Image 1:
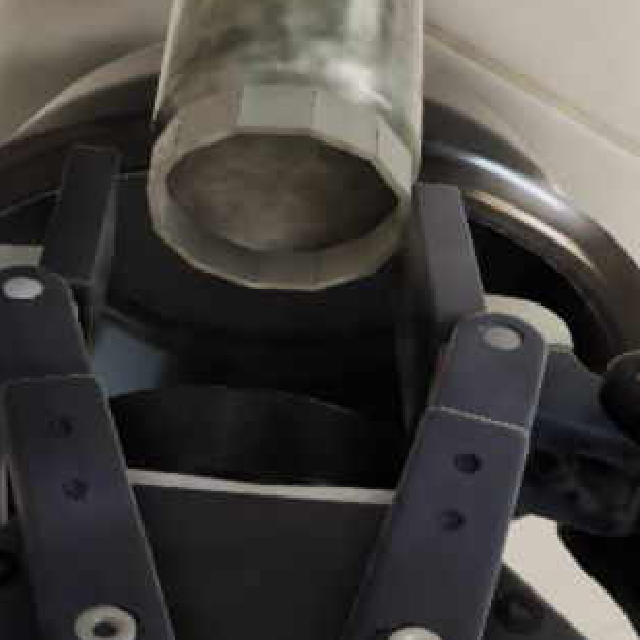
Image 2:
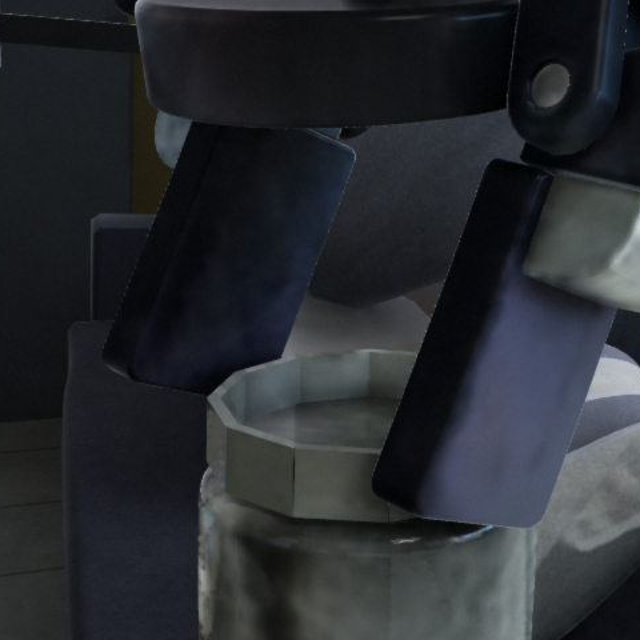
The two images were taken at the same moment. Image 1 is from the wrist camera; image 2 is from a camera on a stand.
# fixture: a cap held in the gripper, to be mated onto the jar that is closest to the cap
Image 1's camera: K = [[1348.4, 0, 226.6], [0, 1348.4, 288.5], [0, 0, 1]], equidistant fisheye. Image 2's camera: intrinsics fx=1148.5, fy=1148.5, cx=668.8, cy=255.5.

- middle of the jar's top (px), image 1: (278, 214)
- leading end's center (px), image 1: (243, 450)
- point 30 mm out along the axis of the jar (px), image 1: (261, 393)
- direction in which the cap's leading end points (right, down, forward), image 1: [0.10, -0.89, 0.43]
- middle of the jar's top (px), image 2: (378, 395)
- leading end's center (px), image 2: (361, 87)
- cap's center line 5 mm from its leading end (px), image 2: (357, 43)
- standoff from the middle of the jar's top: 0.037 m
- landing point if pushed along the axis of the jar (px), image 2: (350, 397)
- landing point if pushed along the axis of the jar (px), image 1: (266, 225)
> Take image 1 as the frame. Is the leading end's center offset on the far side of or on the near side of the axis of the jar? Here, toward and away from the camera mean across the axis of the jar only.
far side
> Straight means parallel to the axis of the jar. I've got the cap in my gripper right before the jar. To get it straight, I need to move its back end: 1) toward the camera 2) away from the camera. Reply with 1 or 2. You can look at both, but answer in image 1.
1
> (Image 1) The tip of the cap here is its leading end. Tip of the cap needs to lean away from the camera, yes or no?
Yes
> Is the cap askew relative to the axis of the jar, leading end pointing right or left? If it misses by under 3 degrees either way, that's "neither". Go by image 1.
neither
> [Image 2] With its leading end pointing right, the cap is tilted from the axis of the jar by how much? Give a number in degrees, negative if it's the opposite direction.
7
